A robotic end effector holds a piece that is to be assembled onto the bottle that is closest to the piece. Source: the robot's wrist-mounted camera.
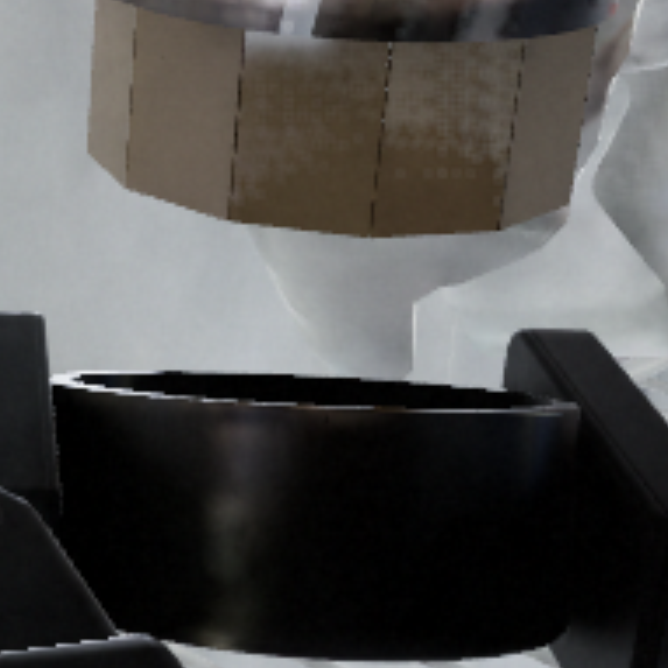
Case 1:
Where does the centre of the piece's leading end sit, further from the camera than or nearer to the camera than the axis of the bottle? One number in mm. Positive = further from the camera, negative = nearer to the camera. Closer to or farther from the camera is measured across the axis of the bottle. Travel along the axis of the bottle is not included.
-0.1

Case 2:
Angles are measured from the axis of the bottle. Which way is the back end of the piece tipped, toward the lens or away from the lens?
Toward the lens

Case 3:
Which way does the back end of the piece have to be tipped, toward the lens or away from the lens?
Away from the lens
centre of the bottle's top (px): [326, 162]
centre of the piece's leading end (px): [304, 388]
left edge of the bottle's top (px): [91, 143]
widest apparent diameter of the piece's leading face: 531 px
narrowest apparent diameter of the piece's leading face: 32 px
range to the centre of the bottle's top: 15.2 cm
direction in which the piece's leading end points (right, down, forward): [0.04, -1.00, 0.00]
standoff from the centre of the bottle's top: 20.0 mm
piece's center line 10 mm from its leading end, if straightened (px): [294, 494]
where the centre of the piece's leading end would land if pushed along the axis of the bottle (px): [327, 163]
